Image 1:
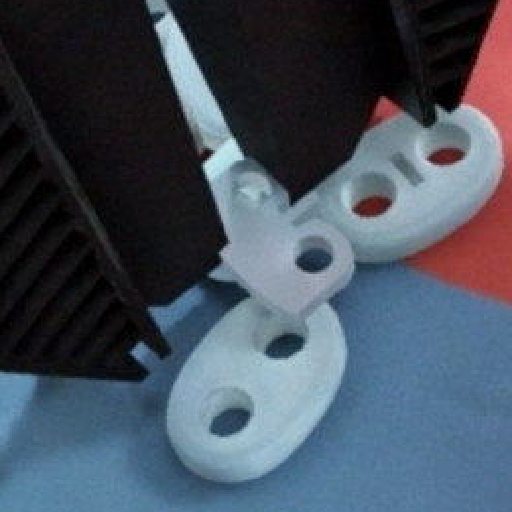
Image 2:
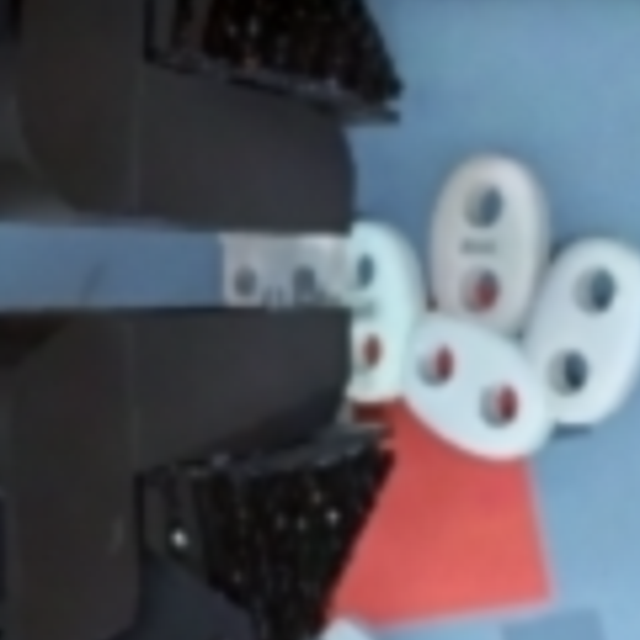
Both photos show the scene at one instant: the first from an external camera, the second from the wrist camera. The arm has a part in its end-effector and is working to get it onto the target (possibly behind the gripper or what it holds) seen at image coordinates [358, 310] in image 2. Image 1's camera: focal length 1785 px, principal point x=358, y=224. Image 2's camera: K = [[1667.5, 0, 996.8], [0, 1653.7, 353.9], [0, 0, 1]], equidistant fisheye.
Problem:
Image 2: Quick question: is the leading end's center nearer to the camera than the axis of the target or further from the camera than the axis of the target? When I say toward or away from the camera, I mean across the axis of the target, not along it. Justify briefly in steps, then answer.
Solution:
Image 2: leading end at x=291, y=273, target at x=358, y=310
Image 1: leading end at x=275, y=241, target at x=261, y=182
Let g be the gap along the axis, d the offset away from image 2's camera, and s the offset downward in image 2
s ≈ -4.3 mm
In image 2 it looks 8.7 mm out along the axis: 0.53 g + 0.85 d + 0.02 s = 8.7
In image 1 it looks -6.6 mm out along the axis: 0.55 g - 0.76 d + 0.33 s = -6.6
Solving: g = 2.6 mm, d = 8.7 mm
Final answer: further
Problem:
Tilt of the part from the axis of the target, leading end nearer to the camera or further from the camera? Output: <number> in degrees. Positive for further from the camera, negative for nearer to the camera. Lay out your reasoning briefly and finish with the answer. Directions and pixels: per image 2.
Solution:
Leading end at x=291, y=273
10 mm back along its center line: x=236, y=272
If it were straight, that would be at x=245, y=270
The difference has a component of 8.8 px further from the camera
At about 6.53 px/mm, that's 8.8 / 6.53 = 1.3 mm
Its rear end leans asin(1.3 / 10) = 7° that way, so its leading end points nearer to the camera
Final answer: -7
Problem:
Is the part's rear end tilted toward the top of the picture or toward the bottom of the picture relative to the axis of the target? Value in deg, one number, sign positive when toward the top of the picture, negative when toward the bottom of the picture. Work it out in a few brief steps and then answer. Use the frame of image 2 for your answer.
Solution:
Leading end at x=291, y=273
10 mm back along its center line: x=236, y=272
If it were straight, that would be at x=245, y=270
The difference has a component of 1.6 px toward the bottom of the picture
At about 8.31 px/mm, that's 1.6 / 8.31 = 0.2 mm
Its rear end leans asin(0.2 / 10) = 1° that way, so its leading end points toward the top of the picture
Final answer: -1
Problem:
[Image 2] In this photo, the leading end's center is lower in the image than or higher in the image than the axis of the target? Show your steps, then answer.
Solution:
Leading end at x=291, y=273, target at x=358, y=310
Gap along the axis ≈ 2.7 mm
Pushed straight on, it lands at x=303, y=273
Its miss has a component of 34.6 px toward the top of the picture
Scale that way ≈ 7.96 px/mm
Offset = 34.6 / 7.96 = 4.3 mm
Final answer: higher
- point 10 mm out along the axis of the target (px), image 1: x=244, y=132
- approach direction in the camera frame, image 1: [0.13, 0.50, 0.85]
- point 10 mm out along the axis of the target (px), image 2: x=314, y=309
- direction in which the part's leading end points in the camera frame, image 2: [0.31, -0.03, 0.95]
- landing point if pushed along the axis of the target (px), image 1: x=280, y=253
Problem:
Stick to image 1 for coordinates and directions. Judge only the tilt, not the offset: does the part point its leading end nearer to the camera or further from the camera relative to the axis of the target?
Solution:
further
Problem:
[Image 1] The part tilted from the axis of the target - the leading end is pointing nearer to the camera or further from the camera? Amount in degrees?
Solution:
further, 7°
